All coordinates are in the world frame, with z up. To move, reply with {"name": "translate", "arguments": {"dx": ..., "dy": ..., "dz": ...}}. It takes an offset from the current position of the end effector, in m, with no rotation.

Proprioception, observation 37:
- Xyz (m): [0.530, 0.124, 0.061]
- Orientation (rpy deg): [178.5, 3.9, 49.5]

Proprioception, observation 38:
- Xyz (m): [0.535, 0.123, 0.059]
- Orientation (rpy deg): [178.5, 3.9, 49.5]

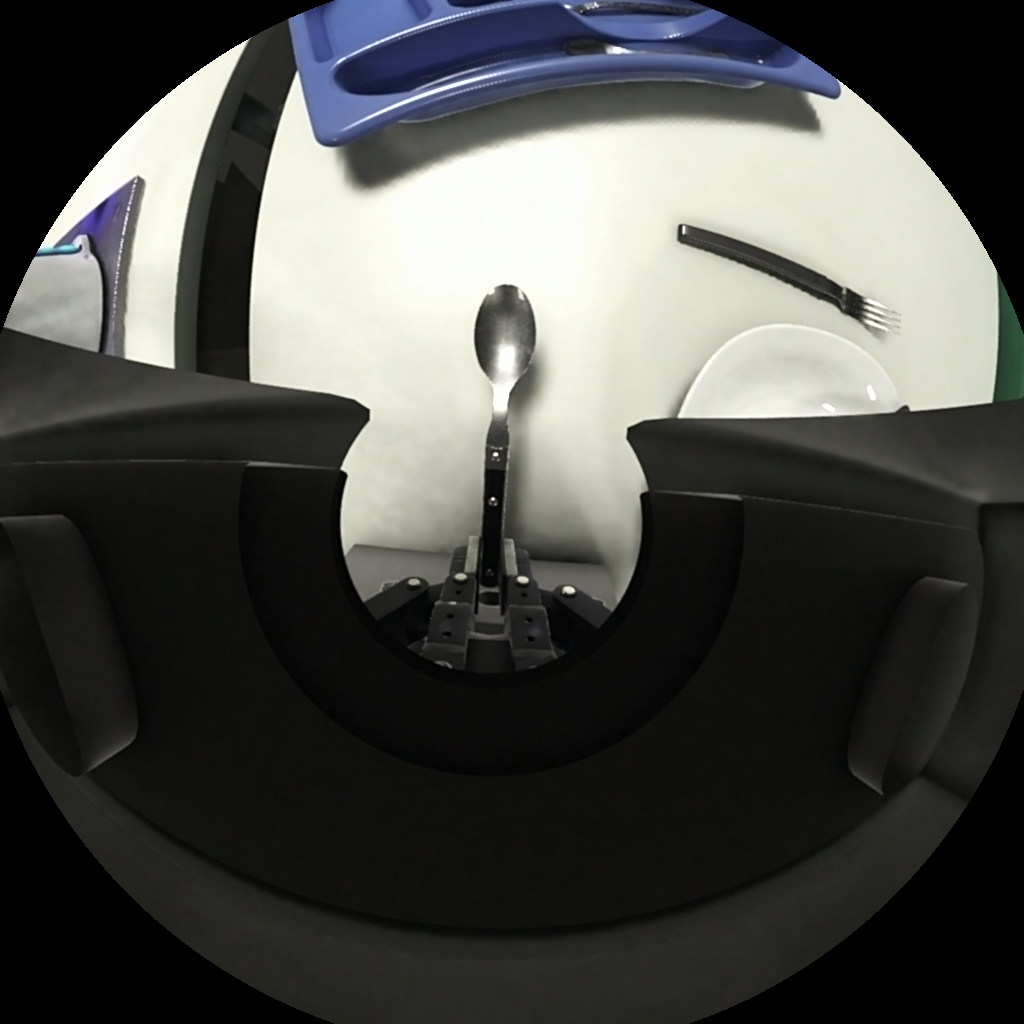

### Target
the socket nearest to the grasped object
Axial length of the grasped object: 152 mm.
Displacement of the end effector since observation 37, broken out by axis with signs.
[0.005, -0.001, -0.002]
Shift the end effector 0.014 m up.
{"name": "translate", "arguments": {"dx": 0.000, "dy": 0.000, "dz": 0.014}}
